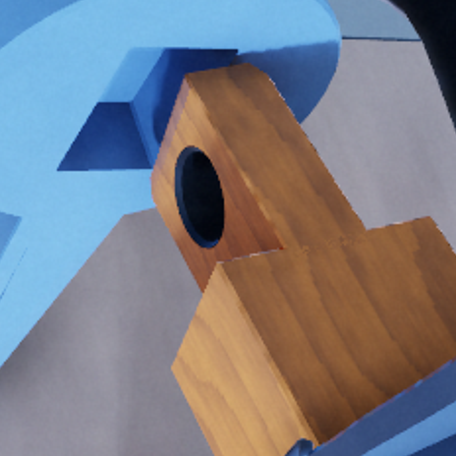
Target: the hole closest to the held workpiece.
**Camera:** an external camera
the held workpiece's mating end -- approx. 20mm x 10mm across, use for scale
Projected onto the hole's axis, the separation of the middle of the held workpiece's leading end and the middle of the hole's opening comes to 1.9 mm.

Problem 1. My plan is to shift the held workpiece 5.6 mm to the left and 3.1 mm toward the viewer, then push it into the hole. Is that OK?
Not yet. Tilt the held workpiece's back end 8 deg to the left and 4 deg away from the viewer, pivoting on its leading end. Twist it 9 deg clockwise, as seen from its back end. Then make that move, and slide it straight in.

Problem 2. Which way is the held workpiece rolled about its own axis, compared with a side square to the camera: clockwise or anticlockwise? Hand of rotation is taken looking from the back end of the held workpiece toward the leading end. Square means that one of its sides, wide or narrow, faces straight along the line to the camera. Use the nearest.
Clockwise
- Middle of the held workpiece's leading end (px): (197, 121)
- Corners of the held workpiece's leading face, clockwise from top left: (182, 70), (253, 58), (210, 166), (145, 179)
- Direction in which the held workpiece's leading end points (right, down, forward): [-0.32, -0.77, 0.56]
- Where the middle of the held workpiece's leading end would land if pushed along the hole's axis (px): (192, 108)
